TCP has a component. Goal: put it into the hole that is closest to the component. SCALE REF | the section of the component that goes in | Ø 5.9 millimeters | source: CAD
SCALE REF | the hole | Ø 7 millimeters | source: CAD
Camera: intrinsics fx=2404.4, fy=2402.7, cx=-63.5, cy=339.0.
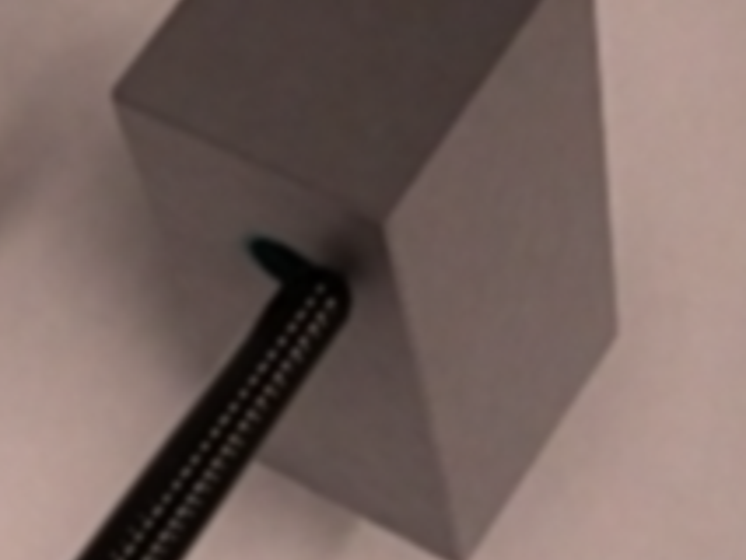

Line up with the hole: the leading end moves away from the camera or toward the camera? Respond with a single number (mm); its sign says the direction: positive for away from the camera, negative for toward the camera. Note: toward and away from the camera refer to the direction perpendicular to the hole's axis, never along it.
4.2
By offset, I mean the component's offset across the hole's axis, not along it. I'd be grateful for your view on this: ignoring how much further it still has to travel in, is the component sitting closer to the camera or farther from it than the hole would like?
closer
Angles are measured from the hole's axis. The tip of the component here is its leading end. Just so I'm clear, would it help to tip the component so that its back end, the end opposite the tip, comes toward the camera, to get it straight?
No
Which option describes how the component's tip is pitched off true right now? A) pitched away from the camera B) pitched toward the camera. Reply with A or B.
A
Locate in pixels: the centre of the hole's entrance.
x=289, y=268
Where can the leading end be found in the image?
x=335, y=275
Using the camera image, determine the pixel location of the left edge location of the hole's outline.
x=250, y=241
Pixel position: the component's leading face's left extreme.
x=307, y=256
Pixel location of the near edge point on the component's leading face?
x=343, y=263
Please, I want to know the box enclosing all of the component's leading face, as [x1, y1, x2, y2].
[306, 253, 363, 297]
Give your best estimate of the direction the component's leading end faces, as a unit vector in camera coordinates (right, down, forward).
[0.58, -0.74, 0.33]
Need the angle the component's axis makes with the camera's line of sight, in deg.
64
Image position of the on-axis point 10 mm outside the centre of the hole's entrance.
x=215, y=372
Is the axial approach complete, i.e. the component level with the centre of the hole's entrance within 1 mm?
Yes
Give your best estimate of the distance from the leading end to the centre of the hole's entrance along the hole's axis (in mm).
0.1
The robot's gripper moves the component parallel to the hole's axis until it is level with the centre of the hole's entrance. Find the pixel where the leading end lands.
x=335, y=274
